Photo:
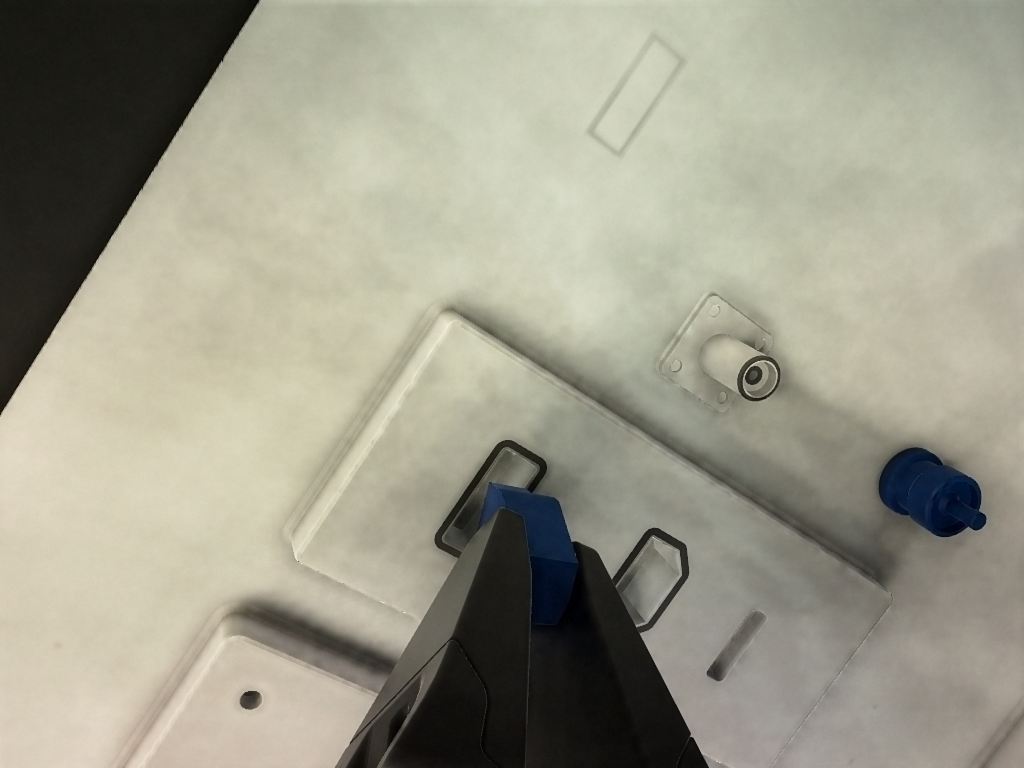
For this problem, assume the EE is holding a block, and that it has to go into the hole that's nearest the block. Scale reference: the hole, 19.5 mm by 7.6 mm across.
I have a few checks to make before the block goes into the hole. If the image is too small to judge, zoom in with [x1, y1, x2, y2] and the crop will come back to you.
[280, 370, 610, 700]
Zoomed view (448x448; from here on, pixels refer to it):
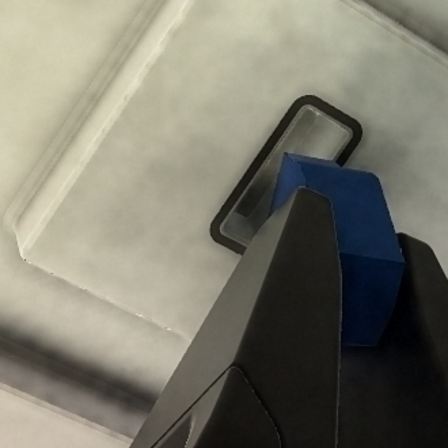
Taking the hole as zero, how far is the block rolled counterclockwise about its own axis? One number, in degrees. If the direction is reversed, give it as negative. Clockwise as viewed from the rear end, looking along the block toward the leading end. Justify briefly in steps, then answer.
Across its leading end, its midline runs from (275, 296) to (309, 156)
Matched to the hole, that would run from (253, 289) to (331, 164)
So it's rolled about 19° counterclockwise
Answer: 19
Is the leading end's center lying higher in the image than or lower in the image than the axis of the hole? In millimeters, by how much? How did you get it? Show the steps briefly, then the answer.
Leading end at (292, 227), hole at (286, 181)
Gap along the axis ≈ 9.9 mm
Pushed straight in, it lands at (271, 193)
Its miss has a component of 10.3 px down in the image
Scale that way ≈ 7.03 px/mm
Offset = 10.3 / 7.03 = 1.5 mm
Answer: lower, 1.5 mm
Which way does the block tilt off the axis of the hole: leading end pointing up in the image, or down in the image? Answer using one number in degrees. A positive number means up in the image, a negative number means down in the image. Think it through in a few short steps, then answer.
Leading end at (292, 227)
20 mm back along its center line: (339, 281)
If it were straight, that would be at (342, 306)
The difference has a component of 24.6 px up in the image
At about 8.09 px/mm, that's 24.6 / 8.09 = 3.0 mm
Its rear end leans asin(3.0 / 20) = 9° that way, so its leading end points down in the image
Answer: -9
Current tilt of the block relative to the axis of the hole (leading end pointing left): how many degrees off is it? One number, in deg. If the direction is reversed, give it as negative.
-1
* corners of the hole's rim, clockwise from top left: (306, 106), (351, 133), (267, 253), (221, 229)
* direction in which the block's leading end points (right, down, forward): [-0.27, -0.15, 0.95]
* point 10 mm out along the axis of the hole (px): (308, 214)
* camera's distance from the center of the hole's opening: 18.1 cm
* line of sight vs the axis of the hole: 29 degrees
